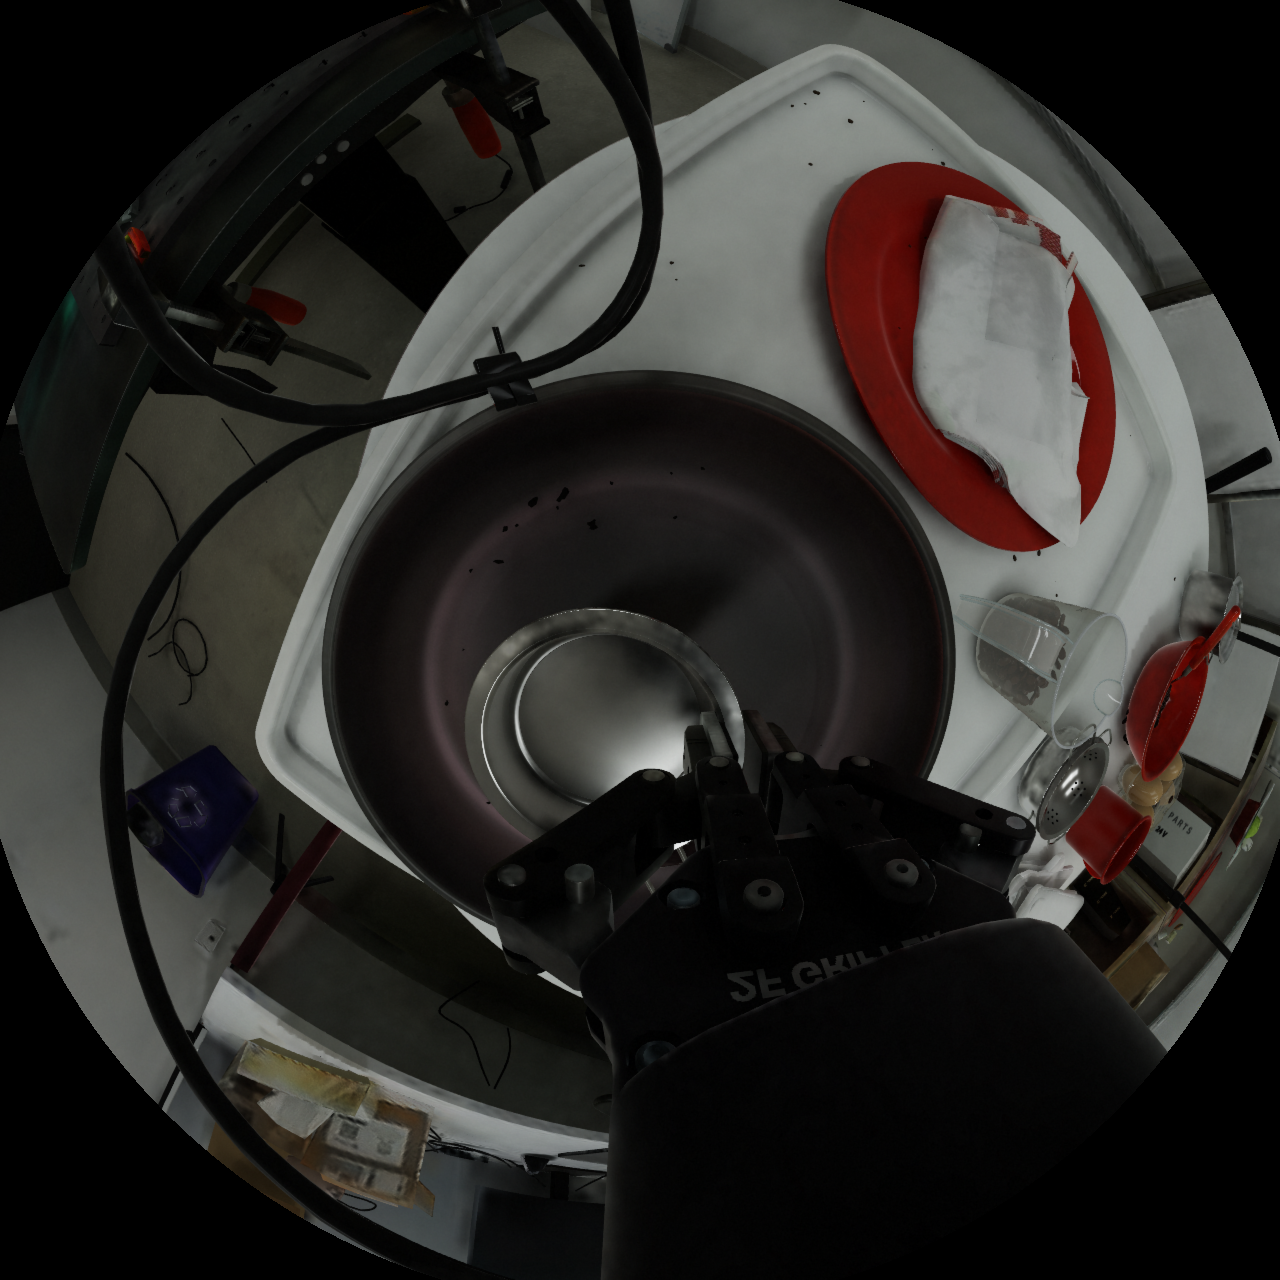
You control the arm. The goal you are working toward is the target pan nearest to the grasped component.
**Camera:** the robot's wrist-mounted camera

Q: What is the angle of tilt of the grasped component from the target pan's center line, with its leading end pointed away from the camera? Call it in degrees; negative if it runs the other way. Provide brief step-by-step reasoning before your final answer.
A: Leading end at (608, 724)
20 mm back along its center line: (602, 746)
If it were straight, that would be at (607, 750)
The difference has a component of 4.0 px closer to the camera
At about 2.37 px/mm, that's 4.0 / 2.37 = 1.7 mm
Its back end leans asin(1.7 / 20) = 5° that way, so its leading end points farther from the camera
=> 5
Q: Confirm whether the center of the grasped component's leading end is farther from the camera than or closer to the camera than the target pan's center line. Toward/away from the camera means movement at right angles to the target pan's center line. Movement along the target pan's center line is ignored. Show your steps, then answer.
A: Leading end at (608, 724), target pan at (649, 757)
Gap along the axis ≈ 6.3 mm
Pushed straight in, it lands at (608, 717)
Its miss has a component of 42.1 px closer to the camera
Scale that way ≈ 2.05 px/mm
Offset = 42.1 / 2.05 = 20.5 mm
=> closer
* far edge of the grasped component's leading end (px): (613, 809)
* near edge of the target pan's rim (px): (639, 384)
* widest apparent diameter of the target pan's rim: 617 px
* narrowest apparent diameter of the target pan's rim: 562 px
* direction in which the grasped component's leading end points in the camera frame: [0.05, -0.23, 0.97]
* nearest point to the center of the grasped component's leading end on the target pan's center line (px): (649, 765)
